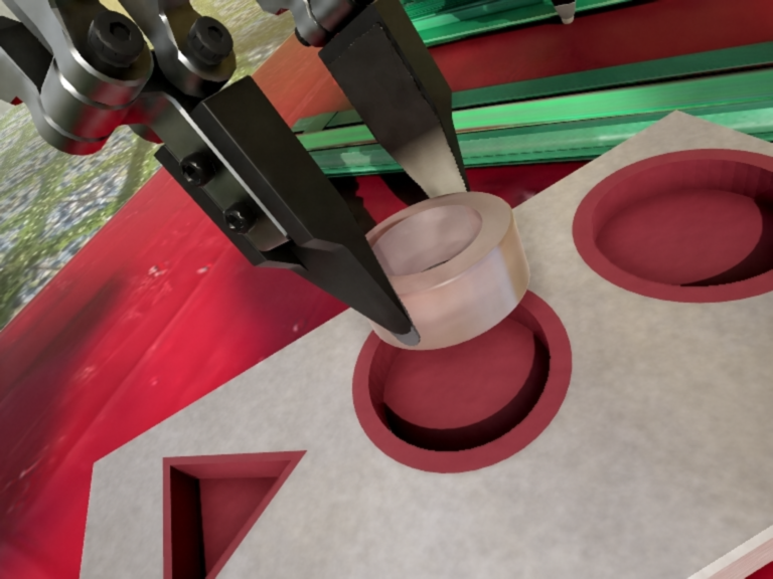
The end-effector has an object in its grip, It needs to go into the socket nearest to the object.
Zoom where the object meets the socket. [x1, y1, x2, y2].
[290, 150, 710, 570]
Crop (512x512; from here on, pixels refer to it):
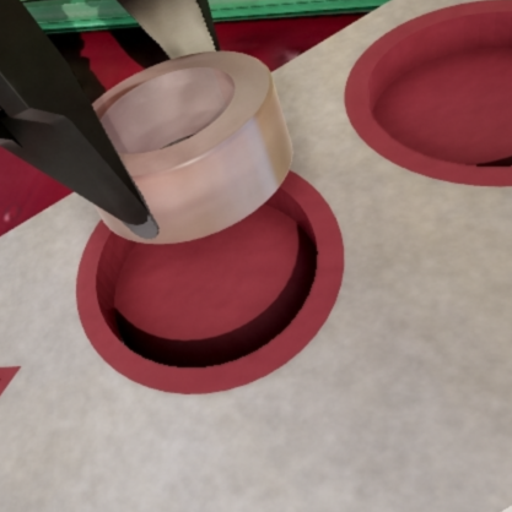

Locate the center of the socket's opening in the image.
(199, 257)

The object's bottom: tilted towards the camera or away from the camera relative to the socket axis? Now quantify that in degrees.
11° towards

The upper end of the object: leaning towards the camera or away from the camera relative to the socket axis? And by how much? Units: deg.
11° away

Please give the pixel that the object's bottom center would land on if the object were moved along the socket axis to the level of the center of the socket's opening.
(197, 186)

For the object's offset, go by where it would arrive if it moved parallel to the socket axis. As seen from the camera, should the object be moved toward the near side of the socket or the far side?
near

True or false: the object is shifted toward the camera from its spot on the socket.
False

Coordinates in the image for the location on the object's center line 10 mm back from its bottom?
(174, 134)

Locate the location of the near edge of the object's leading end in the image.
(223, 231)

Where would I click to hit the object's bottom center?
(191, 172)

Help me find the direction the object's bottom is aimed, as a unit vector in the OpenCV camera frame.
[0.39, 0.76, 0.52]
